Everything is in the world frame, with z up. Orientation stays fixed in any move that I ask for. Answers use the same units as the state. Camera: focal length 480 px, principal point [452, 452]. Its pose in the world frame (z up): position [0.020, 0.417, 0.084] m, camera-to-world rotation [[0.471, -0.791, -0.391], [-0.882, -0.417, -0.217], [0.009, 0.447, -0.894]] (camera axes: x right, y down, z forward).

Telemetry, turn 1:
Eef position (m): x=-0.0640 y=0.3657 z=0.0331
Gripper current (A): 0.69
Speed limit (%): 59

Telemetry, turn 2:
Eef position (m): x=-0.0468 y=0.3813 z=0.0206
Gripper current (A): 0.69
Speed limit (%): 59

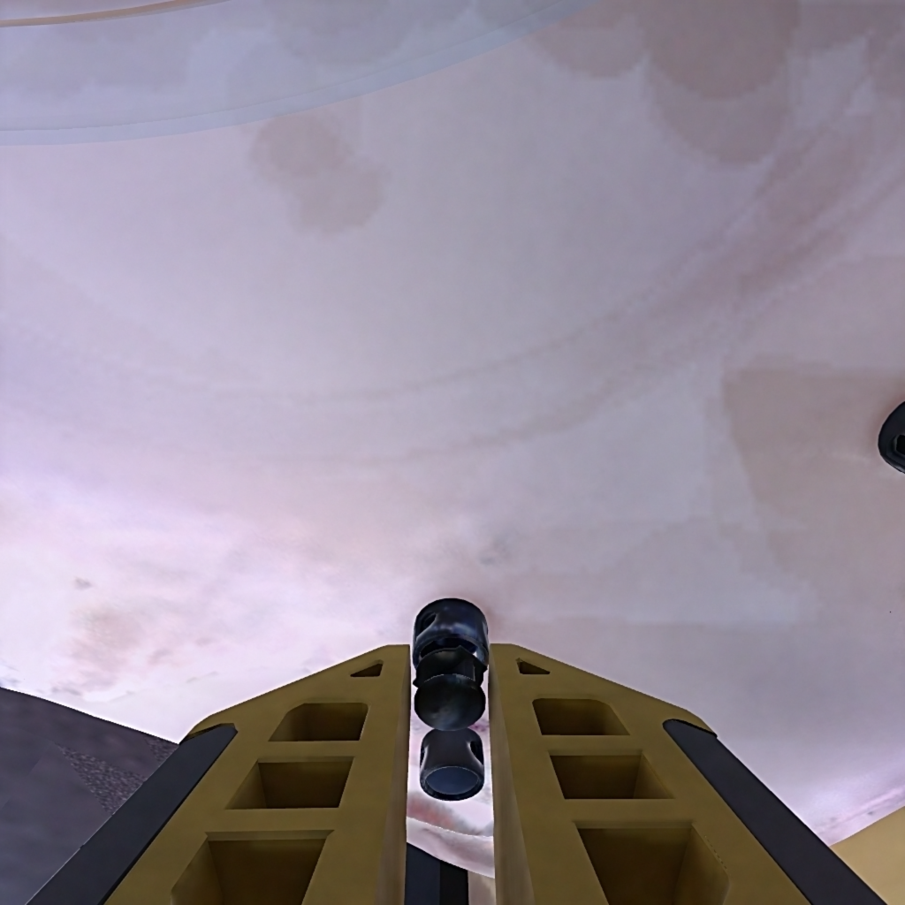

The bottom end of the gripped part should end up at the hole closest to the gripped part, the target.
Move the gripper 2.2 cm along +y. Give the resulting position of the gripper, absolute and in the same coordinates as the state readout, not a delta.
x=-0.0468 y=0.4033 z=0.0206
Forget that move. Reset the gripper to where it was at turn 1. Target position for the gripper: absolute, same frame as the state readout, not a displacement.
x=-0.0640 y=0.3657 z=0.0331
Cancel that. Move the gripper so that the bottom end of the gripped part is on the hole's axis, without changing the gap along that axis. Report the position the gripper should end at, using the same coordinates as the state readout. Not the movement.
x=-0.0494 y=0.3796 z=0.0206
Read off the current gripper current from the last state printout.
0.69 A
